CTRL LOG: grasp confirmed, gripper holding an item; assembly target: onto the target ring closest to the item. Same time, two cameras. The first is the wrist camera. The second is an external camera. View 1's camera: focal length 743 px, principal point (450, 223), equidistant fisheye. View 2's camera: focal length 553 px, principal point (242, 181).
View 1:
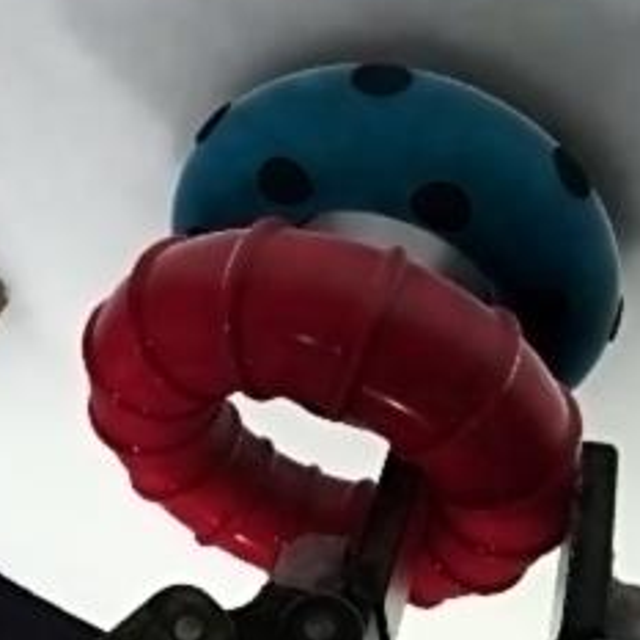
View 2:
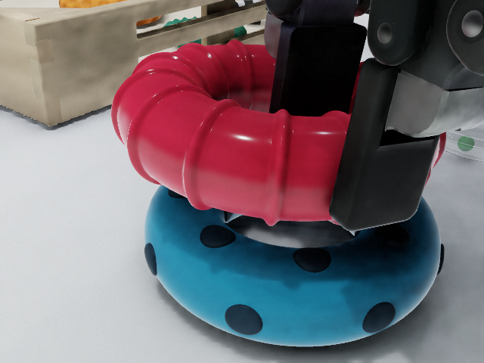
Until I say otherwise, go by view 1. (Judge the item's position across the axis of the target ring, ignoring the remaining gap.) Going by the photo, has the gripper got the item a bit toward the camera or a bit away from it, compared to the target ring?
A bit away from the camera, 7.7 mm.
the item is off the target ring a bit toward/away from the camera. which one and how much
away, 7.7 mm
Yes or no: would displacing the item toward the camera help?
Yes
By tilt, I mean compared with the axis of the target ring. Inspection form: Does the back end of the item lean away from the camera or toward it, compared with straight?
The back end leans 3° toward the camera.
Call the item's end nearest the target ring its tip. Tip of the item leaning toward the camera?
No
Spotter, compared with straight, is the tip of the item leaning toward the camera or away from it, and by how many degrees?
Away from the camera, 3°
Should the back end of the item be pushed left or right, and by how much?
Right, 2°
